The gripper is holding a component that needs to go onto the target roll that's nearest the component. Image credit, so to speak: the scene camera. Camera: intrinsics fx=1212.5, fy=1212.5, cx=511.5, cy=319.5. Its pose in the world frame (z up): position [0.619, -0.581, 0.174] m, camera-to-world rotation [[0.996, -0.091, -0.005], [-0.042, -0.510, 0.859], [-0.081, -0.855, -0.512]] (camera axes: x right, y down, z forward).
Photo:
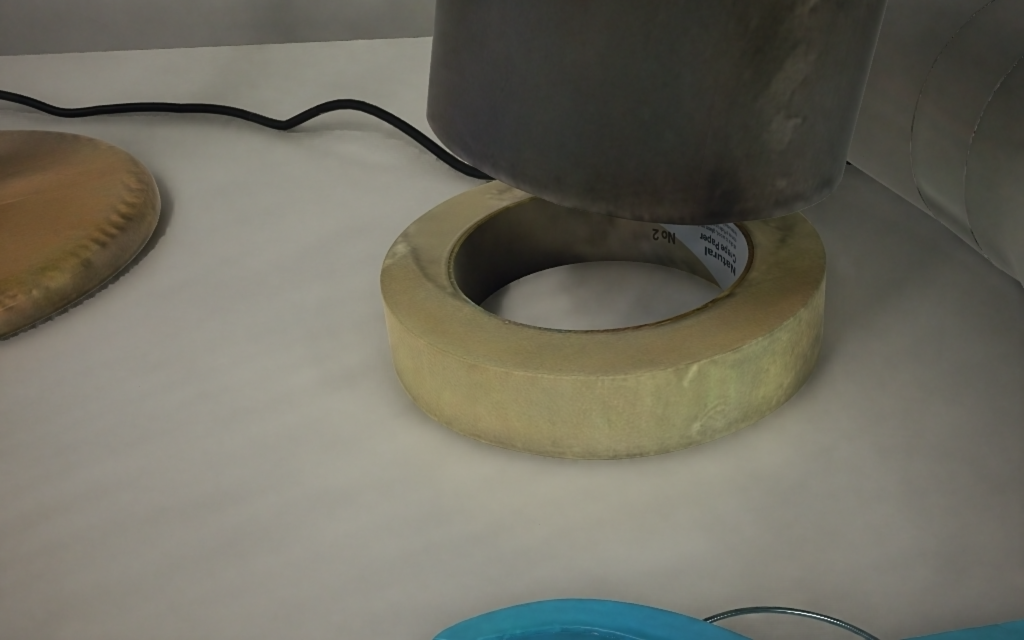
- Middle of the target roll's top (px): [598, 251]
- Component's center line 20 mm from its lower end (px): [648, 57]
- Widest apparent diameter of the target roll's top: 449 px
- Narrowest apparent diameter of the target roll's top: 213 px
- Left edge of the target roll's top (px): [378, 261]
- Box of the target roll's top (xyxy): [378, 161, 826, 375]
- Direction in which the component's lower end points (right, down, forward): [-0.11, 0.87, 0.49]
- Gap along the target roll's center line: 34 mm
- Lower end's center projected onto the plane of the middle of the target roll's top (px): [638, 256]
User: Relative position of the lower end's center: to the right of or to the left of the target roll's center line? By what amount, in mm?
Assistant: 11 mm right
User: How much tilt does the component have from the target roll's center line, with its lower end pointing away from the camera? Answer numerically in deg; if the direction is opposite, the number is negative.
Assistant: -2
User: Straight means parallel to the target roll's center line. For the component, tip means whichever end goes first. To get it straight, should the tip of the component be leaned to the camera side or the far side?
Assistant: Lean it 2° to the far side.
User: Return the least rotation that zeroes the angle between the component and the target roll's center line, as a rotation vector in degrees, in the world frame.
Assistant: [1, -11, 0]
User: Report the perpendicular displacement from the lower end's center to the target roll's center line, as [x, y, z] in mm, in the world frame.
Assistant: [-10.1, 4.6, 0.0]
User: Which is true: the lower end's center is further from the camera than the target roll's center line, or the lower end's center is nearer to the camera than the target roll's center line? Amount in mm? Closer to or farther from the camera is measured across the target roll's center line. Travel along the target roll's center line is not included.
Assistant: 4 mm nearer
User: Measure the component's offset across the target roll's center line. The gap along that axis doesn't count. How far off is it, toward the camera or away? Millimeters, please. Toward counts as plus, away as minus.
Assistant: +4 mm
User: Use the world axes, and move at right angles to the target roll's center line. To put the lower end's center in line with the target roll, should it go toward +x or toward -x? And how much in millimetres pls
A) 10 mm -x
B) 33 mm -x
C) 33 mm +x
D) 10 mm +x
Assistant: A
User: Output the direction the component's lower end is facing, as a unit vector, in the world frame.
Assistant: [-0.19, -0.02, -0.98]
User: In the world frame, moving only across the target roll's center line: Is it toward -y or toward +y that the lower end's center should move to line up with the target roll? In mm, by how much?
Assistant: 5 mm +y
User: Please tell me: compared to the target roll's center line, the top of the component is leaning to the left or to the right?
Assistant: Right
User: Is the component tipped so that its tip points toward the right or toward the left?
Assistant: Its tip points toward the left.
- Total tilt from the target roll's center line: 11 degrees
